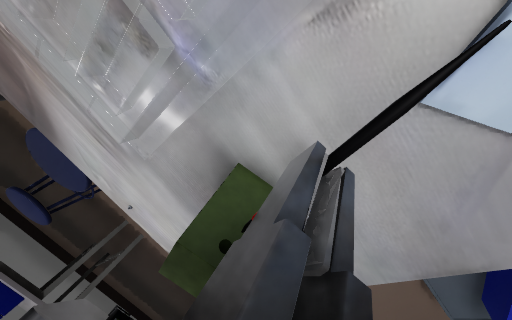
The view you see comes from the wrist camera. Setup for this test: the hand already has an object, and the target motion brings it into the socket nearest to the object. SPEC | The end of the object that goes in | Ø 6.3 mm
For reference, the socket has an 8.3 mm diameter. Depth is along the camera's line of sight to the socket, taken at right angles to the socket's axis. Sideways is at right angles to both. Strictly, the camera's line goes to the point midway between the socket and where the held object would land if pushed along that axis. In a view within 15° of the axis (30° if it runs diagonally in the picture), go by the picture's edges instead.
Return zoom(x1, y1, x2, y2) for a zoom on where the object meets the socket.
zoom(170, 210, 270, 310)
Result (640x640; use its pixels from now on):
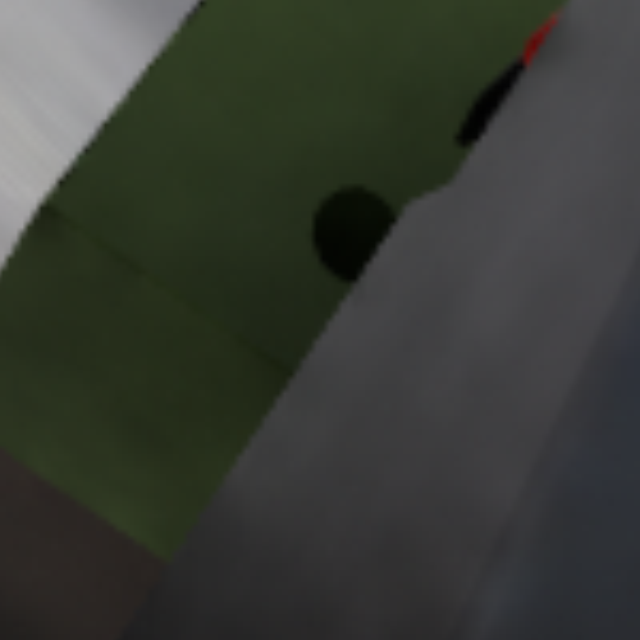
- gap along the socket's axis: 13.1 mm
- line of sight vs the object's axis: 44 degrees
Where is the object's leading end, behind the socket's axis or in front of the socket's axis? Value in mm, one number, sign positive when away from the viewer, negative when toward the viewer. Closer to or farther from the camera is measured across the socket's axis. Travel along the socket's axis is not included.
4.7
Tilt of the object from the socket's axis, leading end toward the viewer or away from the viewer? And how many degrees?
Hard to tell from this view: somewhere between 33 degrees toward and 3 degrees toward. A closer look or another angle would help.
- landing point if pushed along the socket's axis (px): [396, 205]
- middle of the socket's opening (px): [358, 235]
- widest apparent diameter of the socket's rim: 99 px
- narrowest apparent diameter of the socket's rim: 87 px
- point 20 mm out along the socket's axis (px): [461, 131]
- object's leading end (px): [461, 139]
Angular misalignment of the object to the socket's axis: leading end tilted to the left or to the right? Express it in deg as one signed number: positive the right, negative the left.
-5
